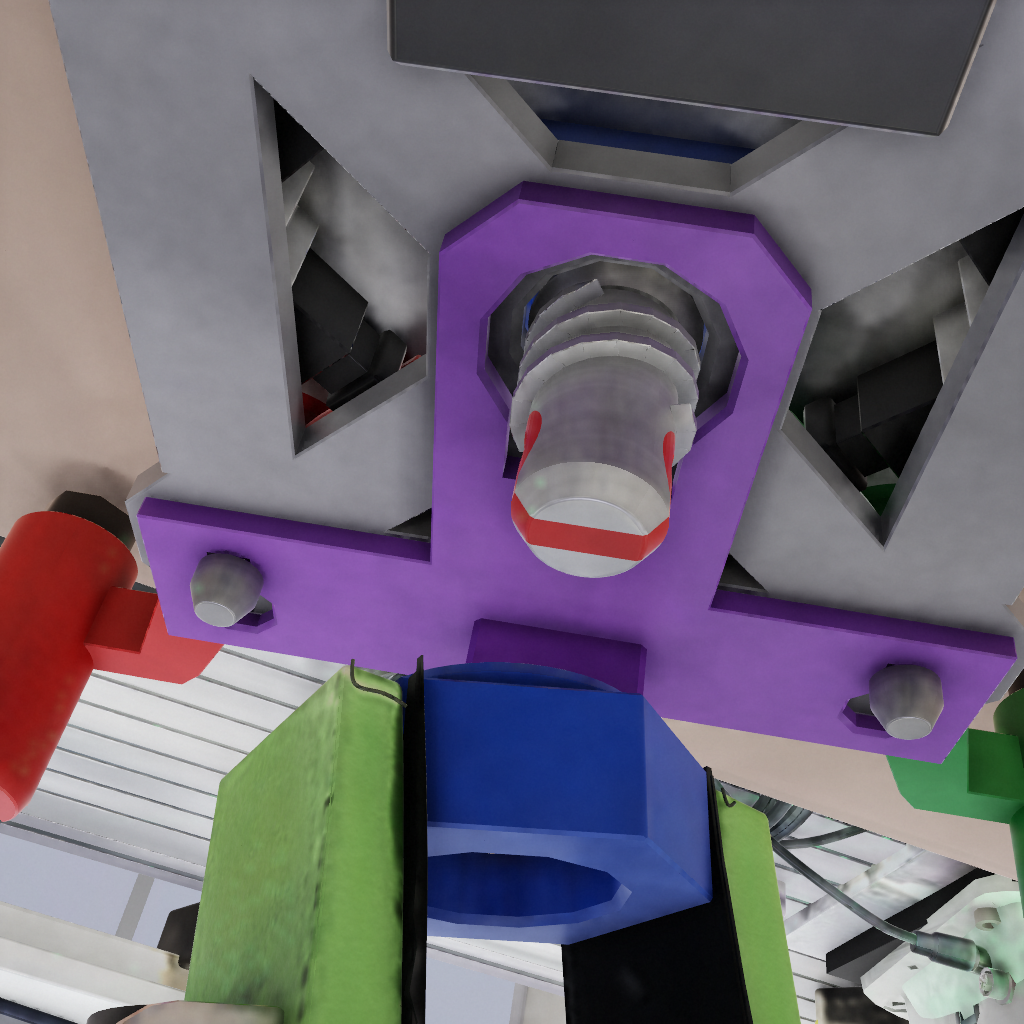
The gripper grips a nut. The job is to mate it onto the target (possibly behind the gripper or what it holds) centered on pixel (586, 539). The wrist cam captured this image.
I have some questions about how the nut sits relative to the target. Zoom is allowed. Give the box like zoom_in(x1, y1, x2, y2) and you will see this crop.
zoom_in(160, 350, 780, 970)
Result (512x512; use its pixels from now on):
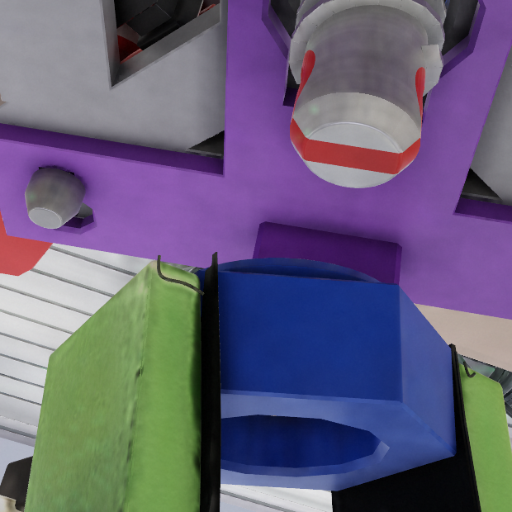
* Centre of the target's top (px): (351, 156)
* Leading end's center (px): (285, 307)
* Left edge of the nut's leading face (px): (163, 300)
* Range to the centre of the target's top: 11.3 cm
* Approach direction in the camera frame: [0.15, -0.74, 0.66]
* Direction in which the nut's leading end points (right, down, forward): [0.04, -0.83, 0.56]
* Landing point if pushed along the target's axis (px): (305, 192)
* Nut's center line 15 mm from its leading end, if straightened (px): (263, 430)

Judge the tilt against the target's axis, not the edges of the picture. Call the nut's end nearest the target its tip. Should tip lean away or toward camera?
away

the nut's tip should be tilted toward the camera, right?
no

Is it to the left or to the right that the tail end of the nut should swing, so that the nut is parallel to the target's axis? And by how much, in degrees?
Left, 6.9°

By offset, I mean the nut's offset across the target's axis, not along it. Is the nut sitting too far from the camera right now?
Yes

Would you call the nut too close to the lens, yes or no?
No

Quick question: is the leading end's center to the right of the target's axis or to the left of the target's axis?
Left
